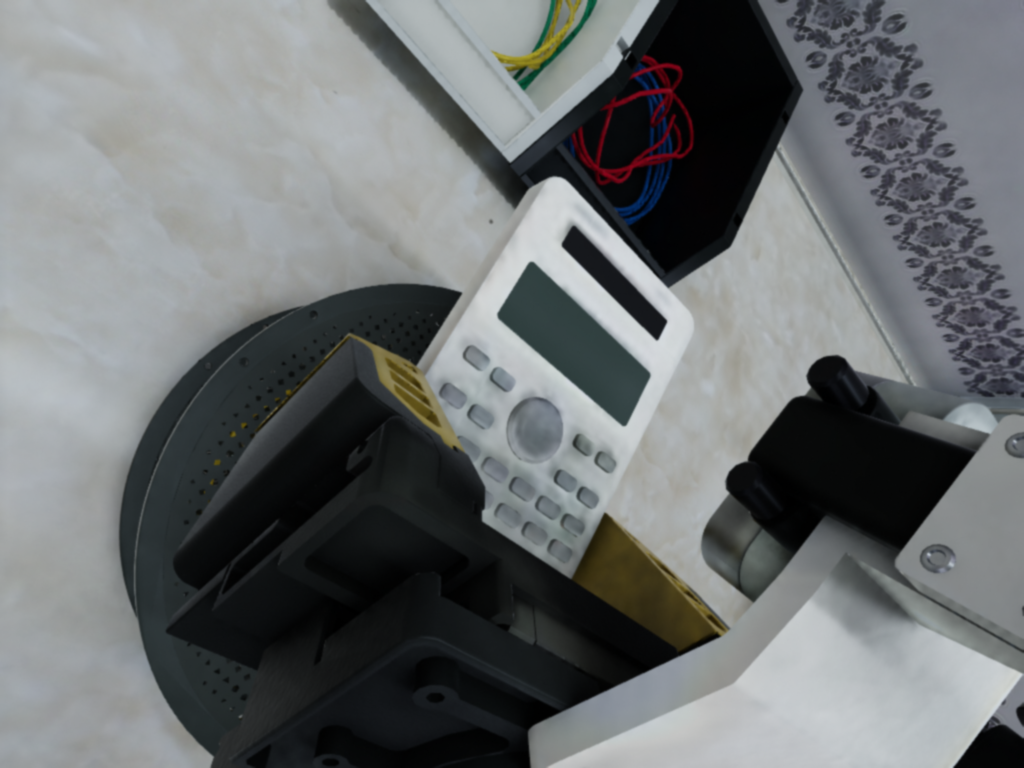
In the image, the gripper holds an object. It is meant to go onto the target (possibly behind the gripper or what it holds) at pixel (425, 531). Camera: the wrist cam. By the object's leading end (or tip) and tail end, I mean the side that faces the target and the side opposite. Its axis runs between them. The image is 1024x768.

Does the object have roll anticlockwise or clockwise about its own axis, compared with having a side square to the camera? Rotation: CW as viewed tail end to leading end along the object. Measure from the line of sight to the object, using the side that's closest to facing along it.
Clockwise
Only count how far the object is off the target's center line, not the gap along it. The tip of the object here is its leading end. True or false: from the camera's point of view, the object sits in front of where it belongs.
True
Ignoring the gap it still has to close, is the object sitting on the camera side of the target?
Yes
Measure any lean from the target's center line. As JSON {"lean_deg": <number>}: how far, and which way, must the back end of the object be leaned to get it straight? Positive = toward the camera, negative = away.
{"lean_deg": -5}
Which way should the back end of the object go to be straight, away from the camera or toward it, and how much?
Away from the camera, 5 degrees.
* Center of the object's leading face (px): (501, 450)
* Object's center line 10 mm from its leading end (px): (518, 452)
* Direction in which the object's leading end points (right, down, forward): [-0.52, 0.02, 0.85]
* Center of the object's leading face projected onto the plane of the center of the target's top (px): (409, 436)
